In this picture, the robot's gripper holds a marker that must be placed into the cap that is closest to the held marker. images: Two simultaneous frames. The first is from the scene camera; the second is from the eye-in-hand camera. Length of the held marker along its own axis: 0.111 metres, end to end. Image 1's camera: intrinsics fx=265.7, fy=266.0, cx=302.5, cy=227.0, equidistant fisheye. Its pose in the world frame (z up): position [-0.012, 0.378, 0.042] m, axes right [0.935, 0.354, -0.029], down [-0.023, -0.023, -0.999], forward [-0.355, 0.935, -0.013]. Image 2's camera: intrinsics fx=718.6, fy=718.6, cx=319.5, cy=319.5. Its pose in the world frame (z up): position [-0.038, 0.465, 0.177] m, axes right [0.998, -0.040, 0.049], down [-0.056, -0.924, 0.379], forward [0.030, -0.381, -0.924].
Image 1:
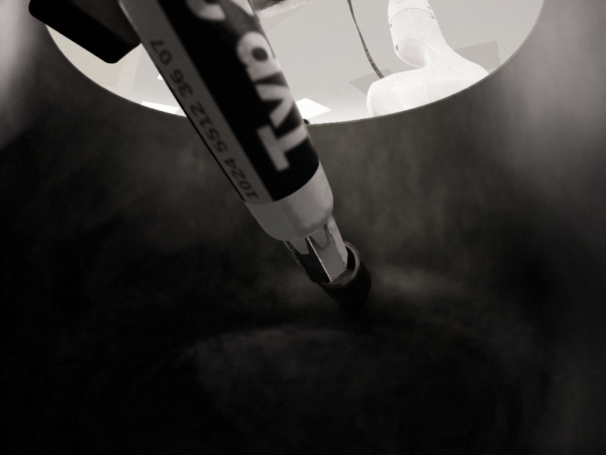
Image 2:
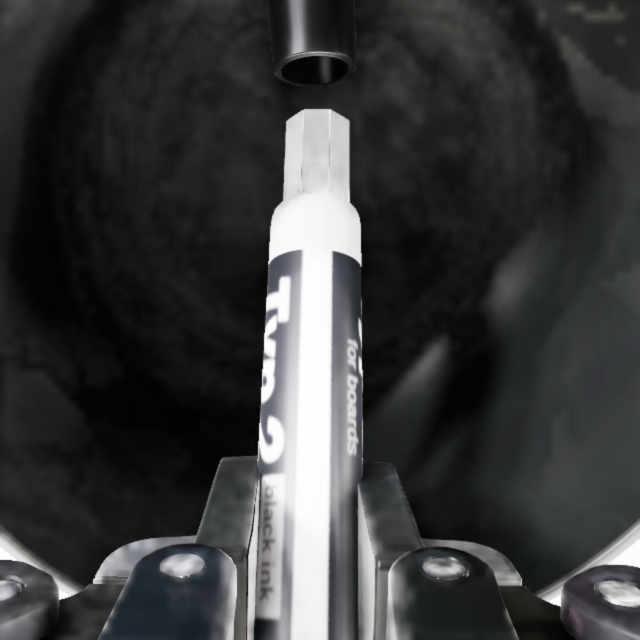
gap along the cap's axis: 10.4 mm
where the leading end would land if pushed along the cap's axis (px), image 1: [333, 273]

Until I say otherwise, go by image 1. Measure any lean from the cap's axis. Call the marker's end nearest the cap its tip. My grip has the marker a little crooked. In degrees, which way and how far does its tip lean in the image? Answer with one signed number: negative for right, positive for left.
-2.4°

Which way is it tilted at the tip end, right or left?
right
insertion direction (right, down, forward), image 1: [0.33, 0.43, 0.84]
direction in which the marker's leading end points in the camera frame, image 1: [0.36, 0.65, 0.67]
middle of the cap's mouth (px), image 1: [334, 263]

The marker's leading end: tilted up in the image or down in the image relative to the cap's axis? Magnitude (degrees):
down, 16.4°

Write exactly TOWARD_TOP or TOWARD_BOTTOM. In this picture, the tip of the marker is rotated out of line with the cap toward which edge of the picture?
TOWARD_BOTTOM
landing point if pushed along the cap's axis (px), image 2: [315, 77]
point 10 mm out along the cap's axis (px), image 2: [317, 120]
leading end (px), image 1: [325, 262]
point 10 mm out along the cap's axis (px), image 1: [326, 252]
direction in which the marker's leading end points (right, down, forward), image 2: [0.02, -0.94, 0.34]
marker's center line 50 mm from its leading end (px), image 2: [312, 372]

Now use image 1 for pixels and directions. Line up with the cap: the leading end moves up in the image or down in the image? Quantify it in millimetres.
up, 3.1 mm

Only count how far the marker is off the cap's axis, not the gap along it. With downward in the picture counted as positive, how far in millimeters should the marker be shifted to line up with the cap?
-3.1 mm
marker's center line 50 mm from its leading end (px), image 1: [229, 83]
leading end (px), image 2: [318, 128]
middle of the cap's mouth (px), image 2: [314, 70]
